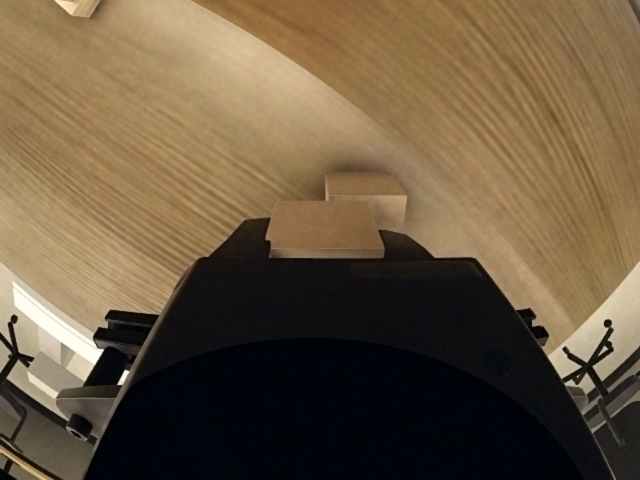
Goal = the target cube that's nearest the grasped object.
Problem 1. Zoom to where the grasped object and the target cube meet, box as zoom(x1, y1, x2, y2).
zoom(190, 40, 500, 350)
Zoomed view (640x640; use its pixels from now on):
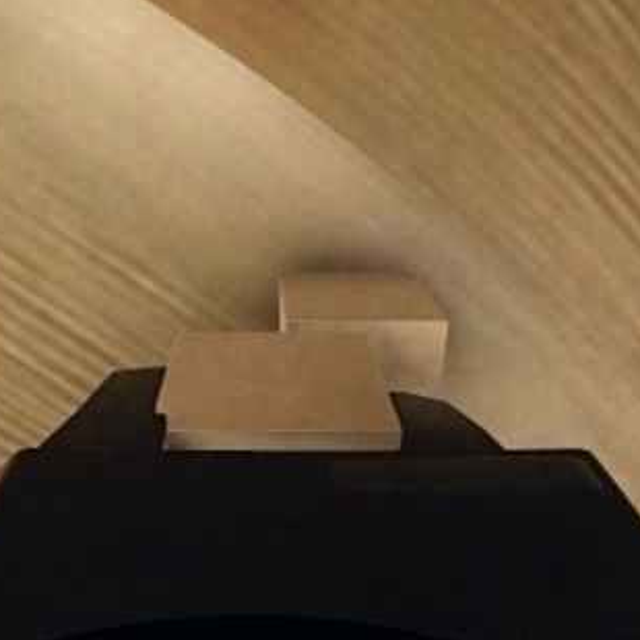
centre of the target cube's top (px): (364, 394)
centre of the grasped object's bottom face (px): (271, 413)
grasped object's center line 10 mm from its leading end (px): (272, 447)
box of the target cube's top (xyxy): [284, 320, 450, 462]
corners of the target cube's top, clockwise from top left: (284, 321), (450, 320), (432, 458), (284, 462)
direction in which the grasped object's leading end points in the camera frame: [-0.01, -0.50, 0.86]
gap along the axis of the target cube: 12 mm
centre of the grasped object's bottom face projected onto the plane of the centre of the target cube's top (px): (269, 380)
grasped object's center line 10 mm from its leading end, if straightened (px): (272, 447)
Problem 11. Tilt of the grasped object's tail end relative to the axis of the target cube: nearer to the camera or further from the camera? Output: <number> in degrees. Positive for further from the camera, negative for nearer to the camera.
0.1
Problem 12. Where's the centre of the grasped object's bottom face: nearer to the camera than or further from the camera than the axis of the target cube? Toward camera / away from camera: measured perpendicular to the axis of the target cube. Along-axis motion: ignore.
nearer
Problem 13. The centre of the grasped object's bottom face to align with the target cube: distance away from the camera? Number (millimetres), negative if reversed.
6
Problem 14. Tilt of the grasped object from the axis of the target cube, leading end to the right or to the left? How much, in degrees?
right, 0.5°
